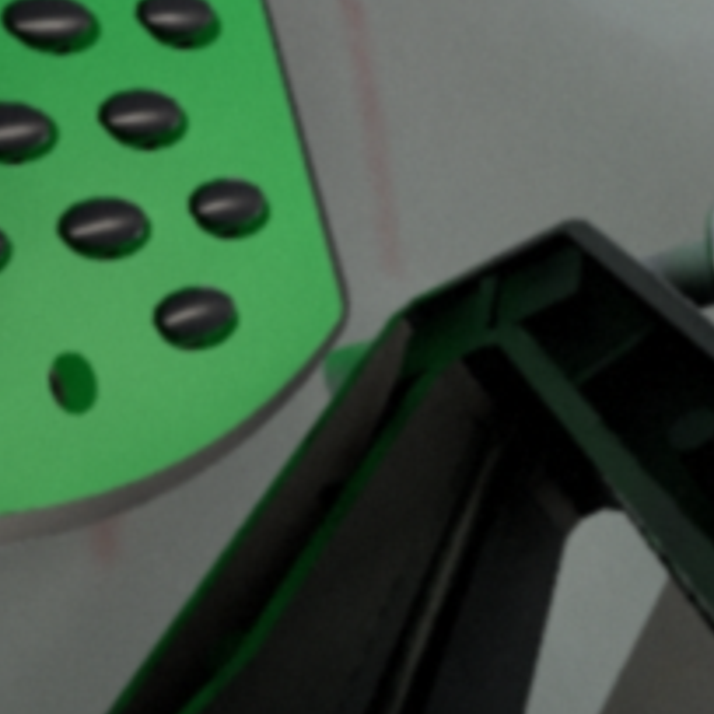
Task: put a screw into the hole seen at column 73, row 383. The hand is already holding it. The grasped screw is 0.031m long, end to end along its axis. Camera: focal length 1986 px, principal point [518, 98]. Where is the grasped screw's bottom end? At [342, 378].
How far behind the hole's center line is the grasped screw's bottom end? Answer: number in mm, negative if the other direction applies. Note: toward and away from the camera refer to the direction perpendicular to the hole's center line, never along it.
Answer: +4.4
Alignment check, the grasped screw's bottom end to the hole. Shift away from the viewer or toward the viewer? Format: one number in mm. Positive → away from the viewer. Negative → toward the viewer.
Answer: -4.4
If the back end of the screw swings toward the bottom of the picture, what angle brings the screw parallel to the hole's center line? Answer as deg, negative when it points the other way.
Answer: 0
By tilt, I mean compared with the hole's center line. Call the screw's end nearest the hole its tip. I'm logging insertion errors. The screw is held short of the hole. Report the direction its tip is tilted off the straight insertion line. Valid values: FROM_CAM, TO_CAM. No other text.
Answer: TO_CAM
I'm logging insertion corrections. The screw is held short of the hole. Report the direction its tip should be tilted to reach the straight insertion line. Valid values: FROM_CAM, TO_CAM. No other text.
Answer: FROM_CAM
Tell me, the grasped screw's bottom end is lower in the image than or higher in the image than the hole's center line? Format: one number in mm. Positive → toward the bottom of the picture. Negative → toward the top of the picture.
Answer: +4.6
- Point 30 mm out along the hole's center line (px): [425, 274]
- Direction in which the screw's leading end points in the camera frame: [-0.82, 0.29, 0.49]
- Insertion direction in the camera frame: [-0.81, 0.29, 0.51]
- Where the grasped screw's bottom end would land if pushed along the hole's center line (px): [136, 436]
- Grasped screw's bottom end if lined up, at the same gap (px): [279, 319]
